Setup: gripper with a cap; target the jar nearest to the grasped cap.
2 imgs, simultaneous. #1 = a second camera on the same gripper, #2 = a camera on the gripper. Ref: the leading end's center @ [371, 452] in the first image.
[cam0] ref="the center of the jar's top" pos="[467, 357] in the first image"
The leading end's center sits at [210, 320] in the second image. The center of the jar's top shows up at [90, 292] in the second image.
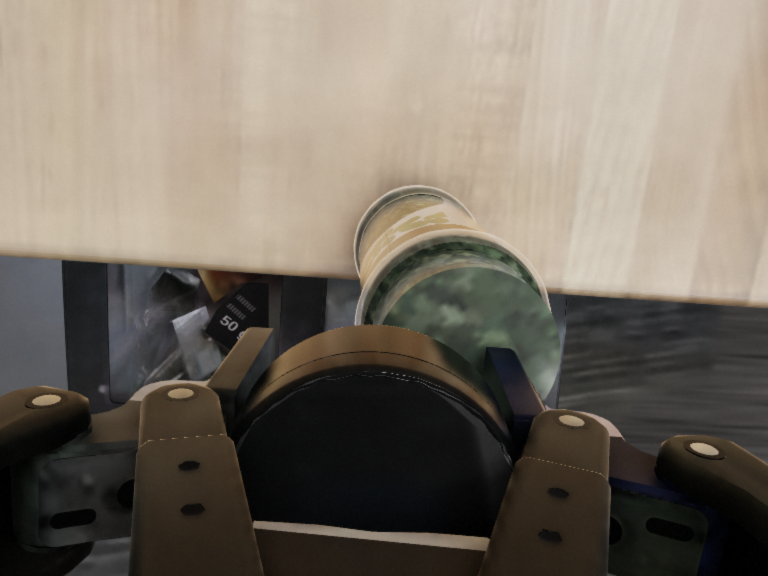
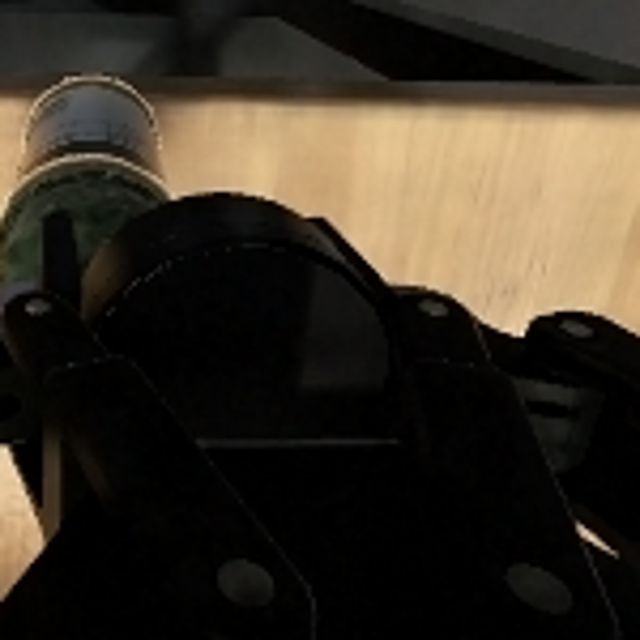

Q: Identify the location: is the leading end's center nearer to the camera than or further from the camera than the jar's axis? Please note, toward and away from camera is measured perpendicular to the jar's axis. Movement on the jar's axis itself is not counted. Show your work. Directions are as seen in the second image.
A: The second image: leading end at [210, 320], jar at [90, 292]
The first image: leading end at [371, 452], jar at [467, 357]
Let g be the gap along the axis, d the offset away from the second image's camera, and s the offset to the right in the second image
s ≈ 22.7 mm
In the second image it looks 4.6 mm out along the axis: 0.47 g + 0.87 d - 0.13 s = 4.6
In the first image it looks 8.4 mm out along the axis: 0.4 g - 0.86 d - 0.31 s = 8.4
Solving: g = 26.5 mm, d = -5.6 mm
=> nearer

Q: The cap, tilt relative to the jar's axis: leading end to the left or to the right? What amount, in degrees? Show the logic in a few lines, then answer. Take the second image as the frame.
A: Leading end at [210, 320]
10 mm back along its center line: [222, 350]
If it were straight, that would be at [219, 351]
The difference has a component of 3.3 px to the right
At about 6.08 px/mm, that's 3.3 / 6.08 = 0.5 mm
Its rear end leans asin(0.5 / 10) = 3° that way, so its leading end points to the left
=> 3 degrees left
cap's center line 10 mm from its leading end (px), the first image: [370, 481]
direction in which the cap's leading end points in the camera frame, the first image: [0.01, -0.26, 0.96]
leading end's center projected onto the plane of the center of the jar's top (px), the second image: [191, 257]
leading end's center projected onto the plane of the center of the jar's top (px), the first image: [368, 392]
